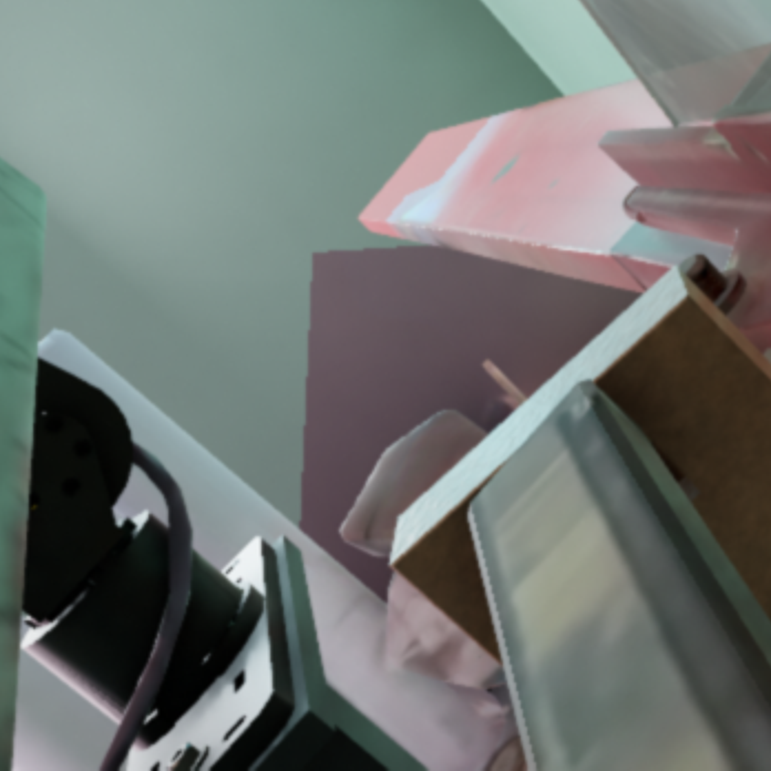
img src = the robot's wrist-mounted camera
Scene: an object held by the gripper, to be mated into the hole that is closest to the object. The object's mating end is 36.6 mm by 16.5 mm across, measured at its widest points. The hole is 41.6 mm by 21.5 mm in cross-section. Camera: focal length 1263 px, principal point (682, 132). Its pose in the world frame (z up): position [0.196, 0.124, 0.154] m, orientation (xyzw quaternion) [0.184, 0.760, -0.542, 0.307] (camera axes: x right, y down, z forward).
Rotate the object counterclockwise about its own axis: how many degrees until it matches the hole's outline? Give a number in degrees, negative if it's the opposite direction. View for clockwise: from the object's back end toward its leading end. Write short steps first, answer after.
Across its leading end, its midline runs from (490, 538) to (612, 399)
Matched to the hole, that would run from (487, 536) to (614, 401)
So it's rolled about 2° counterclockwise
So: -2
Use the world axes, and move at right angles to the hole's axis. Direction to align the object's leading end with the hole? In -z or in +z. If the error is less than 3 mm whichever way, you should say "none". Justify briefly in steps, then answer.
Move right ≈ 7.5 mm, along [-0.76, -0.18, -0.63]
Move away from the camera ≈ 15.6 mm, along [0.61, 0.15, -0.78]
z: 7.5 × -0.63 + 15.6 × -0.78 = -16.9 mm
So: -z
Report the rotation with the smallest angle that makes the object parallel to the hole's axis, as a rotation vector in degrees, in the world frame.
[3, 1, -13]
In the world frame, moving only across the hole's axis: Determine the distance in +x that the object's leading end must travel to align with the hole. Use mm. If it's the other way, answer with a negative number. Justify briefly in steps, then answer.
Move right ≈ 7.5 mm, along [-0.76, -0.18, -0.63]
Move away from the camera ≈ 15.6 mm, along [0.61, 0.15, -0.78]
x: 7.5 × -0.76 + 15.6 × 0.61 = 3.8 mm
So: 3.8
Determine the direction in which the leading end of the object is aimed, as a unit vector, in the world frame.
[0.44, -0.90, 0.06]
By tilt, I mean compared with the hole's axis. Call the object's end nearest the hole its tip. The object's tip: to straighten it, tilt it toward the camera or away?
Toward, by 5°.
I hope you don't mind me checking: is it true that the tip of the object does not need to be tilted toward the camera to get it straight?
No
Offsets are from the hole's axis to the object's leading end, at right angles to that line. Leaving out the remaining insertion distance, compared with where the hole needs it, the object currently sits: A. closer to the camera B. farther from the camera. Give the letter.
A
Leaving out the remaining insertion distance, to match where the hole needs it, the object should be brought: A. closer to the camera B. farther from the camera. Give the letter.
B
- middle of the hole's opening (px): (593, 523)
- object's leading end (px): (551, 467)
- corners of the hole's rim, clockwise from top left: (483, 557), (632, 422), (702, 491), (555, 623)
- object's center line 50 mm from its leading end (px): (620, 569)
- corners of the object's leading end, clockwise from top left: (584, 374), (639, 424), (519, 562), (460, 513)
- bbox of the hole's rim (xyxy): [483, 422, 702, 623]
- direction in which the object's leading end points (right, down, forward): [-0.32, -0.08, 0.94]
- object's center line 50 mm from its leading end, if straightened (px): (559, 606)
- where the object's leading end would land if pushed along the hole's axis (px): (551, 458)
